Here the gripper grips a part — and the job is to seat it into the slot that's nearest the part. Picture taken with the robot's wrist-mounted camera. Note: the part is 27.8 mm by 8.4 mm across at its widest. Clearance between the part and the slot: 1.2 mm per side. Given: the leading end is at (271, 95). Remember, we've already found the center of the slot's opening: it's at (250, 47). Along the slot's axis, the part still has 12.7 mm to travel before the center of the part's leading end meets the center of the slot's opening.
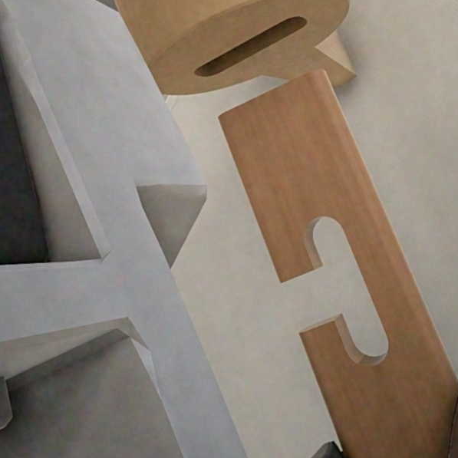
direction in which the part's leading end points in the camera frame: [-0.37, -0.90, 0.25]
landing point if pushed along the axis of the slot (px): (251, 48)
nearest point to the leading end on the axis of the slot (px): (269, 95)
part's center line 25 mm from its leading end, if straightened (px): (312, 194)
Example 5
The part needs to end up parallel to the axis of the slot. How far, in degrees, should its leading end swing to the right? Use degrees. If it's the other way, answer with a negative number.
-1
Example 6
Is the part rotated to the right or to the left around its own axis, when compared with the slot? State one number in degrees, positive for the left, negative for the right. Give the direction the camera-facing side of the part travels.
-6
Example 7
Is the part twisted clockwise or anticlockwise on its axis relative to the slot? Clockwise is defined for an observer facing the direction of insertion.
clockwise
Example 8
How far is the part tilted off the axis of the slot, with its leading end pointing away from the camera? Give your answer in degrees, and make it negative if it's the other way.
+1
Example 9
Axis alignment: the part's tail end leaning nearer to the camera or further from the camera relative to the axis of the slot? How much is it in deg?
nearer, 1°
